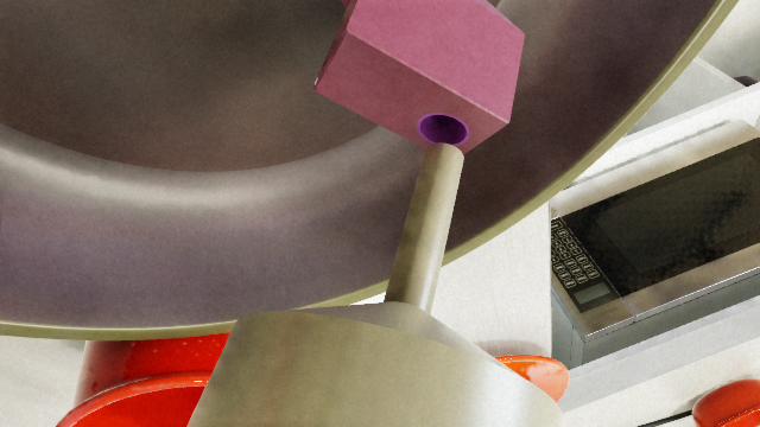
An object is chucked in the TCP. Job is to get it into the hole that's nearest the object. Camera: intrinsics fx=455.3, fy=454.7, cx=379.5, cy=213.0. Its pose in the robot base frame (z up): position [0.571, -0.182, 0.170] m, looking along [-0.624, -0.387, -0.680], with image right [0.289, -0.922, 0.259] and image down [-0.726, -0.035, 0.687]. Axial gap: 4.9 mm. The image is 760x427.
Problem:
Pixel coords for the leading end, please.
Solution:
[443, 156]
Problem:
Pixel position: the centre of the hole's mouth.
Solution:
[442, 130]
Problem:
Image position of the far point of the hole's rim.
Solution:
[439, 143]
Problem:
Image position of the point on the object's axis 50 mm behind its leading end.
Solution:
[397, 348]
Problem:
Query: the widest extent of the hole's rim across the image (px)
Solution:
47 px
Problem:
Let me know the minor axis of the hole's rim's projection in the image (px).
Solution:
29 px
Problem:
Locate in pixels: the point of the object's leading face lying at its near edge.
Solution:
[447, 143]
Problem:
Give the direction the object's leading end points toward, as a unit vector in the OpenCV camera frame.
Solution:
[0.26, -0.81, 0.52]
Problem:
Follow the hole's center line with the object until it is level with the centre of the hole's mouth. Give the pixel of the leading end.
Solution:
[447, 141]
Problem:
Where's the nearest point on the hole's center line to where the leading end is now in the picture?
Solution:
[438, 146]
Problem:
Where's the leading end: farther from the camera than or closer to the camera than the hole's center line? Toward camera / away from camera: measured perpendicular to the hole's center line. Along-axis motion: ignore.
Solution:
Farther
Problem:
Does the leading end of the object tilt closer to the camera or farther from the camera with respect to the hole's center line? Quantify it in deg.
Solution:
Farther, 6.8 deg
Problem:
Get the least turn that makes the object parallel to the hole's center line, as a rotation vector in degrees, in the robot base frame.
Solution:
[1, -6, 3]
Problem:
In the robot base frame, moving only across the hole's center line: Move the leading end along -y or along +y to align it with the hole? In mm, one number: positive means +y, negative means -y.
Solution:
2.9
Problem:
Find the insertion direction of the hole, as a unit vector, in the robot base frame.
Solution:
[0.44, -0.37, -0.82]
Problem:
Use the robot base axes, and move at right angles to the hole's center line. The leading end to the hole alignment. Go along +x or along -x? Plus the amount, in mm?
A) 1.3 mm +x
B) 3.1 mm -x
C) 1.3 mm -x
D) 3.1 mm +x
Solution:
D
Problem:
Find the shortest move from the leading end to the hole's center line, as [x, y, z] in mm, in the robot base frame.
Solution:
[3.1, 2.9, 0.4]
